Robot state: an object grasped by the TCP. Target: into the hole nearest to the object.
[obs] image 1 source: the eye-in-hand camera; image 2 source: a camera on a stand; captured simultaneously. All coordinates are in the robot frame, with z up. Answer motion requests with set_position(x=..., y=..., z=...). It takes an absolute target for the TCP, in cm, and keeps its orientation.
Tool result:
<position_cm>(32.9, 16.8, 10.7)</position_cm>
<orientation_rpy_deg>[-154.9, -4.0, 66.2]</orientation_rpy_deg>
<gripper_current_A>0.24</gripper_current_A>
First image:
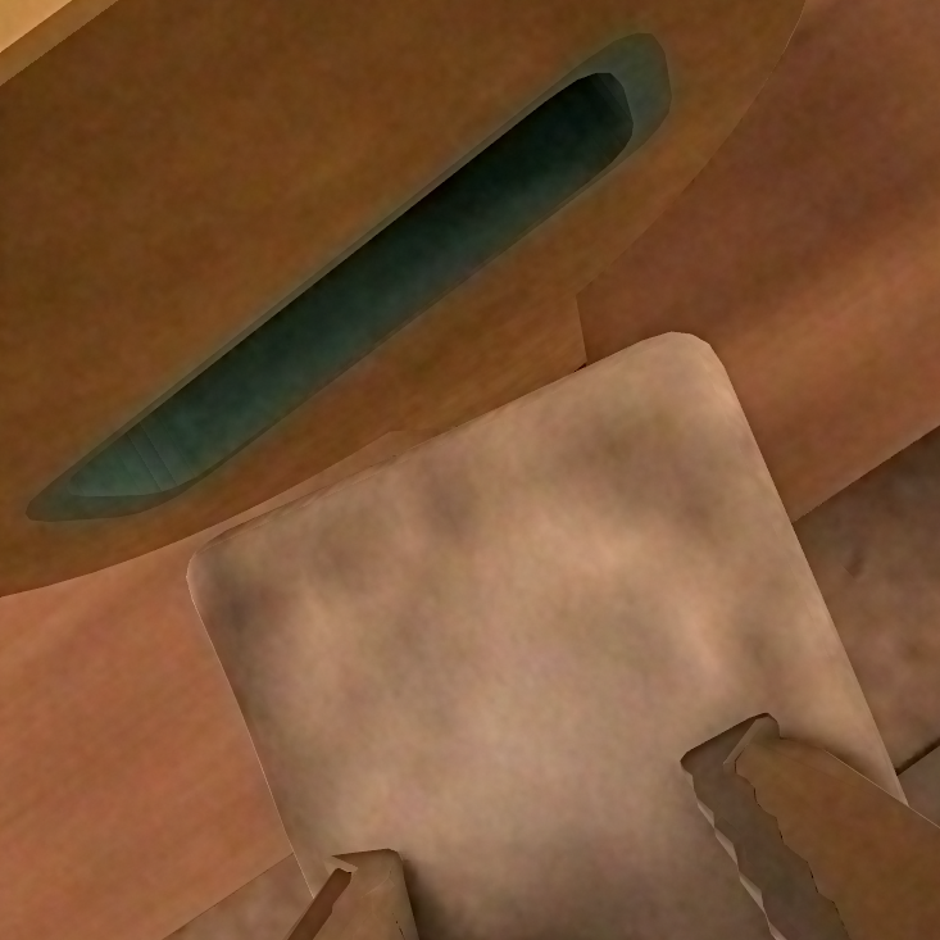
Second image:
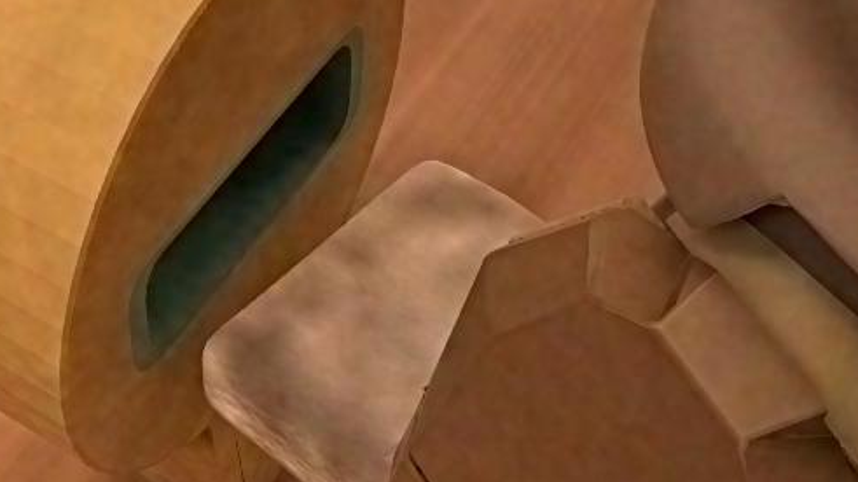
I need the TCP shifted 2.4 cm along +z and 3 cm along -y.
set_position(x=32.9, y=13.8, z=13.1)
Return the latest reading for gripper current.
0.24 A
